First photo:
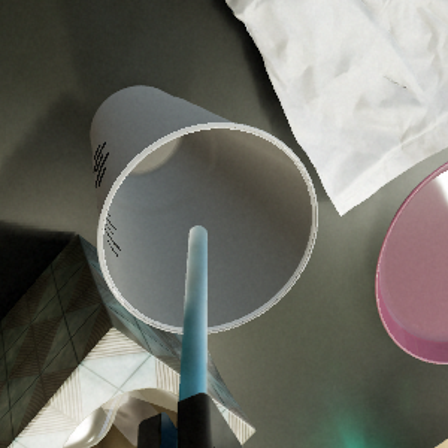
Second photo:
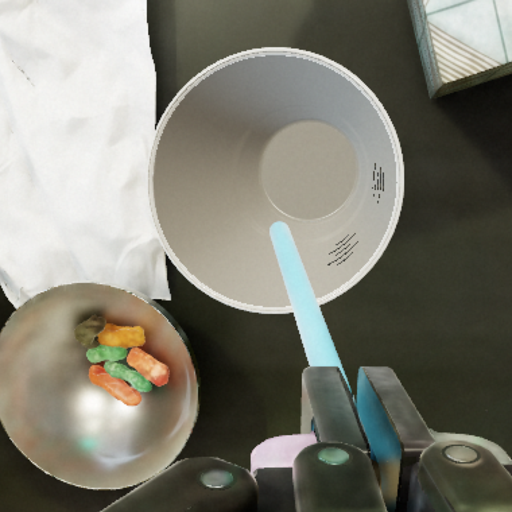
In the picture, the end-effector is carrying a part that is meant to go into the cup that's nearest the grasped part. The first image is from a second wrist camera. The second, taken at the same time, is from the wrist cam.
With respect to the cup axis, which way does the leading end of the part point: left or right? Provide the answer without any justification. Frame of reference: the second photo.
Left

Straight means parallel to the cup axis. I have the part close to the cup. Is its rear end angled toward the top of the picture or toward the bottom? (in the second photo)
Bottom

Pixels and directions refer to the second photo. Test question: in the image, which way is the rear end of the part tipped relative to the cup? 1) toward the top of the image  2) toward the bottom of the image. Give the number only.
2

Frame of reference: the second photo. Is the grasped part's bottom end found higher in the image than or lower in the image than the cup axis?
Lower

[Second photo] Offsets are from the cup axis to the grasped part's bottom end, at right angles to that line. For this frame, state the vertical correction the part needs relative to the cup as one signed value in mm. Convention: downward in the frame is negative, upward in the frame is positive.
+14.5 mm
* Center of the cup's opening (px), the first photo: (212, 235)
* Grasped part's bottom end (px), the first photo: (198, 233)
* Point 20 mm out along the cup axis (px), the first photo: (226, 253)
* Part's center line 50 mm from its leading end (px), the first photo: (196, 283)
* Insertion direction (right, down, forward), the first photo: [-0.32, -0.53, 0.78]
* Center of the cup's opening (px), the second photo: (271, 186)
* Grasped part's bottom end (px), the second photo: (279, 230)
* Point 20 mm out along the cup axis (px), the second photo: (264, 188)
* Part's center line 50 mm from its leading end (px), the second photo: (294, 276)
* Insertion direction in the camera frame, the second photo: [0.16, -0.27, 0.95]
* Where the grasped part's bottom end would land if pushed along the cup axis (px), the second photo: (285, 225)
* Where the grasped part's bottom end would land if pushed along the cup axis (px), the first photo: (185, 215)

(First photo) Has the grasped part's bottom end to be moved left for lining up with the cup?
No

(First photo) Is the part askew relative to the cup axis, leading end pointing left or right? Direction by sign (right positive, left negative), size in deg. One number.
16

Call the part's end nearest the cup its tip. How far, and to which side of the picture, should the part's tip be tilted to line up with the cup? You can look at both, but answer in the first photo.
16° to the left
